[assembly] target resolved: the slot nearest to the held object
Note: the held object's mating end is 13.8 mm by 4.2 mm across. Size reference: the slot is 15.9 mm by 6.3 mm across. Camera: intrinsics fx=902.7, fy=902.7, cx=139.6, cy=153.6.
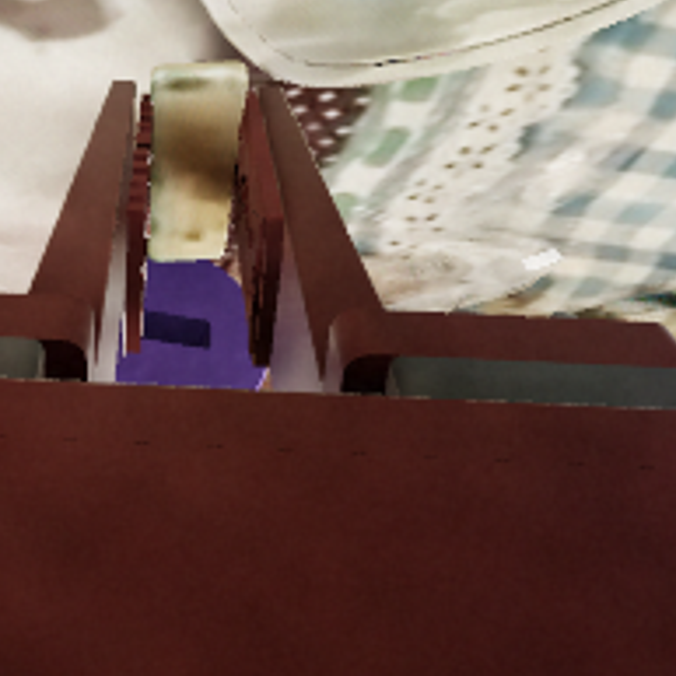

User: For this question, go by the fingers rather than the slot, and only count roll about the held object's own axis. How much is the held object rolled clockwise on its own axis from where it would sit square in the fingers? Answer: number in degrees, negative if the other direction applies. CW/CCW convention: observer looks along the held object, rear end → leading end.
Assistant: -3
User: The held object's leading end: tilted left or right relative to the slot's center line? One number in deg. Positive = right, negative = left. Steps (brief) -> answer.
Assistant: Leading end at (184, 255)
30 mm back along its center line: (193, 110)
If it were straight, that would be at (229, 132)
The difference has a component of 42.7 px left
At about 6.49 px/mm, that's 42.7 / 6.49 = 6.6 mm
Its rear end leans asin(6.6 / 30) = 13° that way, so its leading end points right
So: 13
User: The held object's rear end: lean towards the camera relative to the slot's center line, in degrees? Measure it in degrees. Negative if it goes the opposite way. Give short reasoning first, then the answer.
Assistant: If it were straight, the held object would be seen about 42° from end-on
It's seen about 49° from end-on
Its rear end leans 49 - 42 = 7° farther from the camera, so its leading end points closer to the camera
So: -7
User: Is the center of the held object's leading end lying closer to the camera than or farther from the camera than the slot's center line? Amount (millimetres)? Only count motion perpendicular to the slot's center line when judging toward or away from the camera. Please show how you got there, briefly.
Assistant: Leading end at (184, 255), slot at (166, 327)
Gap along the axis ≈ 9.9 mm
Pushed straight in, it lands at (171, 289)
Its miss has a component of 37.5 px farther from the camera
Scale that way ≈ 4.43 px/mm
Offset = 37.5 / 4.43 = 8.5 mm
So: 8.5 mm farther
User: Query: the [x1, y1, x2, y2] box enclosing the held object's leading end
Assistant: [148, 247, 220, 263]
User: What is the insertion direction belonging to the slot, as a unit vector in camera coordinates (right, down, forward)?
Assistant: [-0.20, 0.70, 0.68]
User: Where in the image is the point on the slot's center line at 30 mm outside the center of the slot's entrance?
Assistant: (209, 215)
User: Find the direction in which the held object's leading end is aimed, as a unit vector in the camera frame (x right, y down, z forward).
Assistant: [-0.02, 0.82, 0.57]
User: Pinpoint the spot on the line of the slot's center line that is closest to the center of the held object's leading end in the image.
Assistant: (179, 294)
